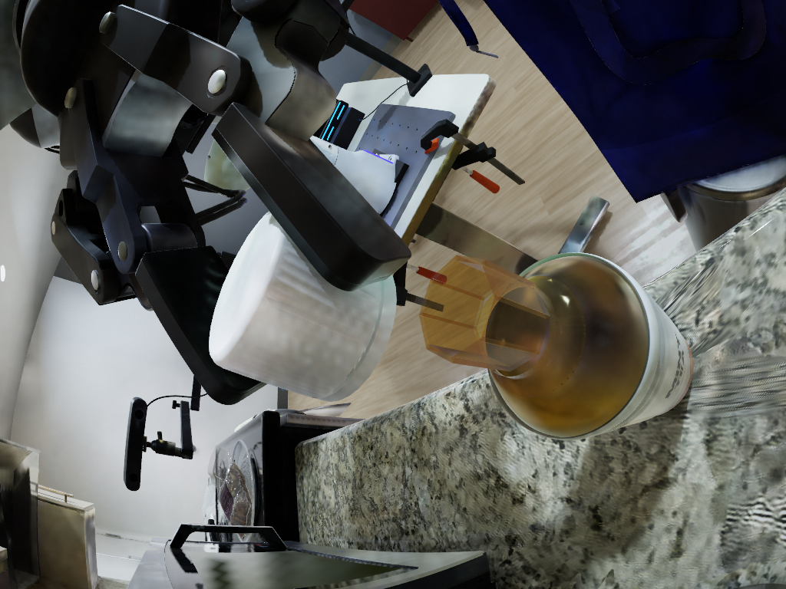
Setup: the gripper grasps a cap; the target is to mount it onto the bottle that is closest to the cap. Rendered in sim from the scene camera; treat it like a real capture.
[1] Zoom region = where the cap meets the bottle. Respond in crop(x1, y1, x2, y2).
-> crop(140, 90, 580, 530)
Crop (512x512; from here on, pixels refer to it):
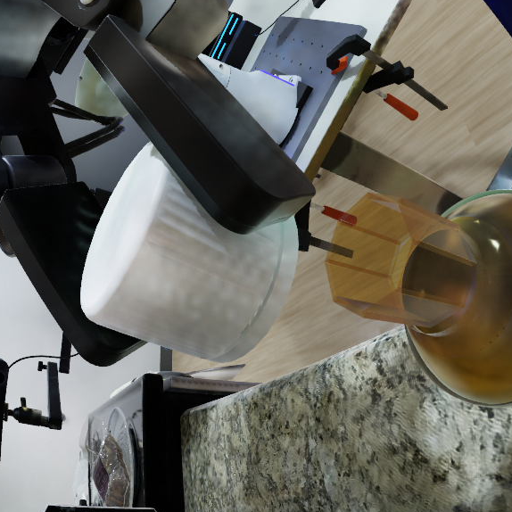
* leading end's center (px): [238, 277]
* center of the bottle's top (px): [366, 252]
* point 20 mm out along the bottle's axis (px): [286, 228]
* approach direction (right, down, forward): [0.81, 0.24, 0.54]
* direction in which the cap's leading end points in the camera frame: [0.71, 0.38, 0.59]
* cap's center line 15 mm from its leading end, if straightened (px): [159, 259]
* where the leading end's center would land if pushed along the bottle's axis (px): [338, 298]
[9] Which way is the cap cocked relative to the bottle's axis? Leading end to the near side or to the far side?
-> far side
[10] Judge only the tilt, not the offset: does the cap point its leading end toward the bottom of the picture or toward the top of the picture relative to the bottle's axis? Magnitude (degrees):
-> 9° down
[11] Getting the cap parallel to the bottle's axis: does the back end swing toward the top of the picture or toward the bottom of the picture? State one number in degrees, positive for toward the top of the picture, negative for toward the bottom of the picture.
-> -9
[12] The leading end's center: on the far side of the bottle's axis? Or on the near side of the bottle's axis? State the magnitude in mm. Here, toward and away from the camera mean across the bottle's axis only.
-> 5.0 mm to the far side
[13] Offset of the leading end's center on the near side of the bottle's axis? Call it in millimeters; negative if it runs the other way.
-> -5.0
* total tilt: 10°
